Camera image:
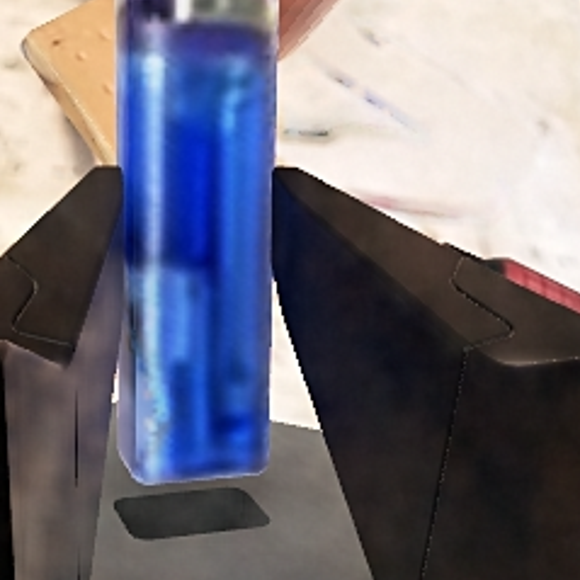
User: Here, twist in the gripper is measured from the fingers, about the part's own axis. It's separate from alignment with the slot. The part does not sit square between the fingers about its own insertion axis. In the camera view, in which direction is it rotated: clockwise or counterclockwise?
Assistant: Counterclockwise

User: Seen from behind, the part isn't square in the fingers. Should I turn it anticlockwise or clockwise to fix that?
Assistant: clockwise

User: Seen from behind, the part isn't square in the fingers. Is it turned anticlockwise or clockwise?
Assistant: anticlockwise

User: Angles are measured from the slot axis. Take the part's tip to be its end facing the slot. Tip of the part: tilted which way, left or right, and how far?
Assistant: 2° to the right

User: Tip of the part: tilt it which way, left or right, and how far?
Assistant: 2° to the left

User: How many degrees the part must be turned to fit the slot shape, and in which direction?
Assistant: 2° counterclockwise

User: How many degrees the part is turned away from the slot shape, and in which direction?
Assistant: 2° clockwise
